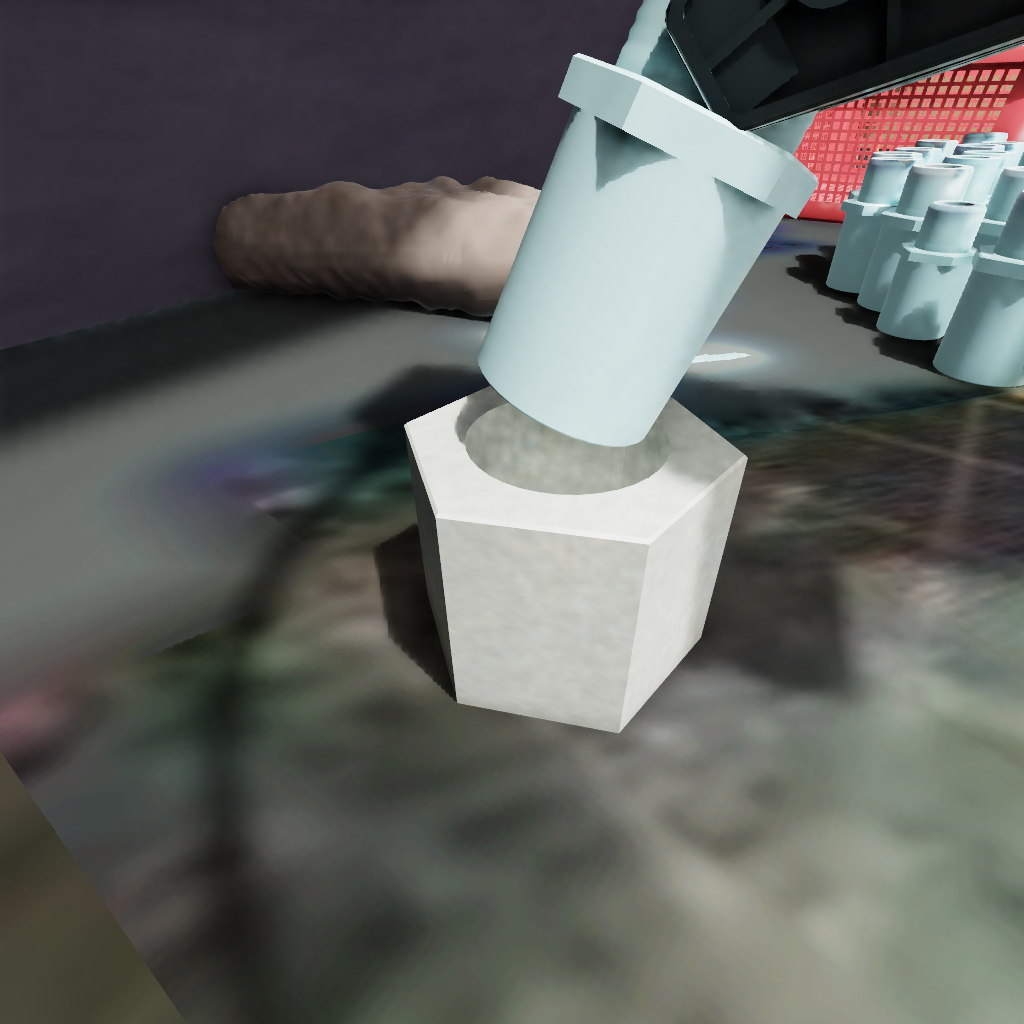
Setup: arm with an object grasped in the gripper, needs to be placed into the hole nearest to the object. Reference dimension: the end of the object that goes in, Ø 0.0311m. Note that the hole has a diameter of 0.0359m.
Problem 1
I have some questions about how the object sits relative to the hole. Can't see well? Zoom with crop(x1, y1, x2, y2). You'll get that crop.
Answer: crop(330, 0, 920, 590)
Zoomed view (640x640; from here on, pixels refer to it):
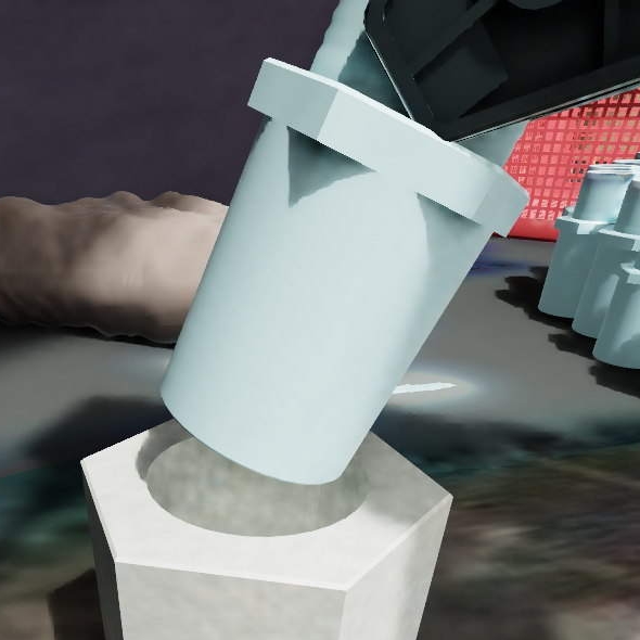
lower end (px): (253, 425)
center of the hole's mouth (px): (256, 474)
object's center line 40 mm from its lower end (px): (396, 139)
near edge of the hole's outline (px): (254, 536)
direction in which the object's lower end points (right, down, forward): [-0.38, 0.74, 0.56]
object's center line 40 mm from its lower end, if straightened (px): (265, 108)
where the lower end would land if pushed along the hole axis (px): (251, 474)
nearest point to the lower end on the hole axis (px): (258, 425)
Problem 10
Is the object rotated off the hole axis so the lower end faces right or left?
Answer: left
